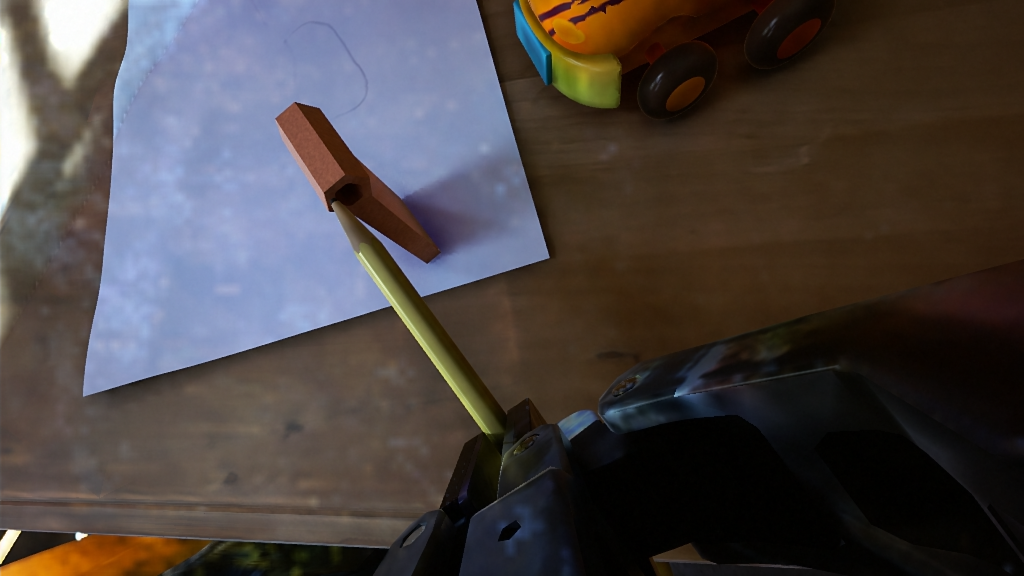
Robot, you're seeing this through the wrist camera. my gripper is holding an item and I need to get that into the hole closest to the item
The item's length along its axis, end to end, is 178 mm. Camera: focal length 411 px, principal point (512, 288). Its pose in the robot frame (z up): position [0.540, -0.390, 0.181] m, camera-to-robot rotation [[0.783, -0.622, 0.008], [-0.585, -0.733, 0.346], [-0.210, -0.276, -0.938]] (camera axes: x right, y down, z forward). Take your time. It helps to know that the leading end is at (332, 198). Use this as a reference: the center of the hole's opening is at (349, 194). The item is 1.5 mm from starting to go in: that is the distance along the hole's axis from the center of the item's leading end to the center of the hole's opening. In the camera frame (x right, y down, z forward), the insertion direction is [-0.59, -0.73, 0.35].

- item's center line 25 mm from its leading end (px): (386, 273)
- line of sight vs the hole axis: 47°
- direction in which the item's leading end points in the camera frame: [-0.59, -0.80, 0.03]
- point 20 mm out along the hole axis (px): (383, 244)
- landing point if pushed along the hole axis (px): (329, 194)

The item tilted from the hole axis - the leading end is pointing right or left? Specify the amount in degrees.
2° left

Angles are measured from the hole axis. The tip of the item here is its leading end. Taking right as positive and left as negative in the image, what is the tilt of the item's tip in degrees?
-2°

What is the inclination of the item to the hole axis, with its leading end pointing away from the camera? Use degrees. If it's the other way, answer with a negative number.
-19

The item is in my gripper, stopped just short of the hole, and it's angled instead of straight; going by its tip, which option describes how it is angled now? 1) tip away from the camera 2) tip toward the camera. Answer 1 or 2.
2

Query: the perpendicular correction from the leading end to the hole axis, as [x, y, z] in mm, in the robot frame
[3.5, 0.0, -4.4]

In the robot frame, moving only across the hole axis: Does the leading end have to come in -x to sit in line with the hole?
no

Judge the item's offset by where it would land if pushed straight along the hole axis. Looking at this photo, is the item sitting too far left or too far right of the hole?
It's sitting too far left.

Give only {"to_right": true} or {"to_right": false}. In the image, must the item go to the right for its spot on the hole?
{"to_right": true}

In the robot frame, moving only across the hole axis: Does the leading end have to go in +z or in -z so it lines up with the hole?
-z

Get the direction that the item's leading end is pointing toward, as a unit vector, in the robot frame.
[0.04, 0.95, 0.32]

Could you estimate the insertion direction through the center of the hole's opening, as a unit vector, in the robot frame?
[0.00, 1.00, 0.00]

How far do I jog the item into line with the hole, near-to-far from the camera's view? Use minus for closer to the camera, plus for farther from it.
+3.5 mm
